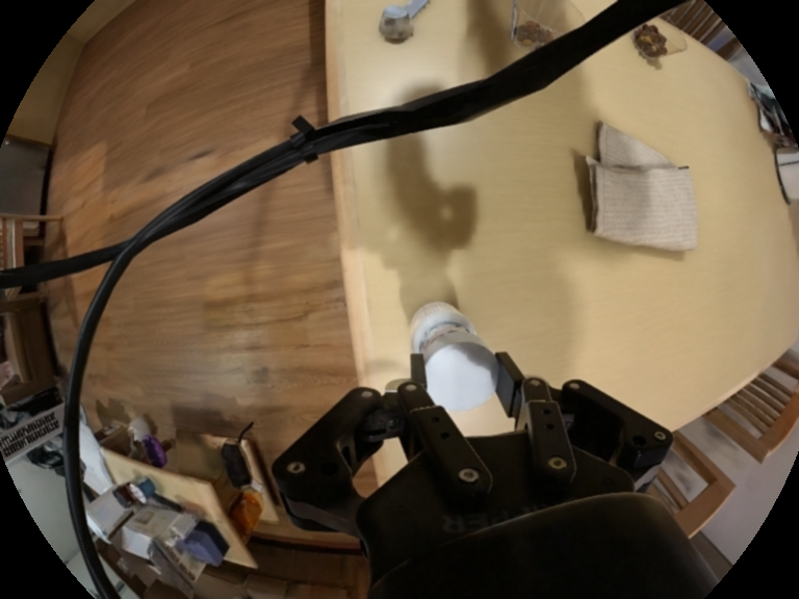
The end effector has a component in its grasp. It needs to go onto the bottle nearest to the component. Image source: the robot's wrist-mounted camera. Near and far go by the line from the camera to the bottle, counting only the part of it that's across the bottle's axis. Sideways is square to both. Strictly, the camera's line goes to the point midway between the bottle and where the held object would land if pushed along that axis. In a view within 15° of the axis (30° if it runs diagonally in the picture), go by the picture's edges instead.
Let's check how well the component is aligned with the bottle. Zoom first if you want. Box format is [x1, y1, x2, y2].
[410, 300, 520, 410]
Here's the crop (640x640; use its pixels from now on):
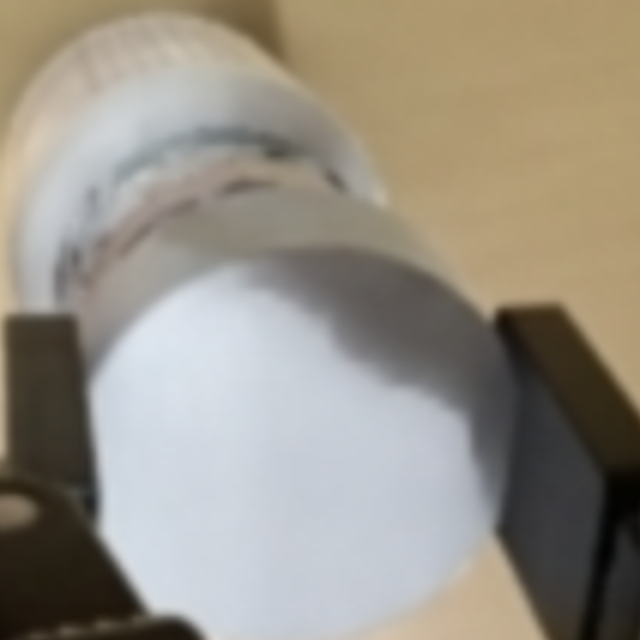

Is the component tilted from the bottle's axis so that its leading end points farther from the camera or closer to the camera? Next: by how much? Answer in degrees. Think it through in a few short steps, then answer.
If it were straight, the component would be seen about 22° from end-on
It's seen about 27° from end-on
Its rear end leans 27 - 22 = 5° farther from the camera, so its leading end points closer to the camera
Answer: 5° closer
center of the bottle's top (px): (254, 345)
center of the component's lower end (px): (277, 386)
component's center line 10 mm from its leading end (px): (291, 430)
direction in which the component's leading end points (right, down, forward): [0.05, -0.22, 0.98]
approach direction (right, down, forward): [0.02, -0.12, 0.99]
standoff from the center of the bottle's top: 13.8 mm
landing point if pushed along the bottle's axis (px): (256, 345)
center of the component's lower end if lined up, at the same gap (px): (275, 387)
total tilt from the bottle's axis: 6°
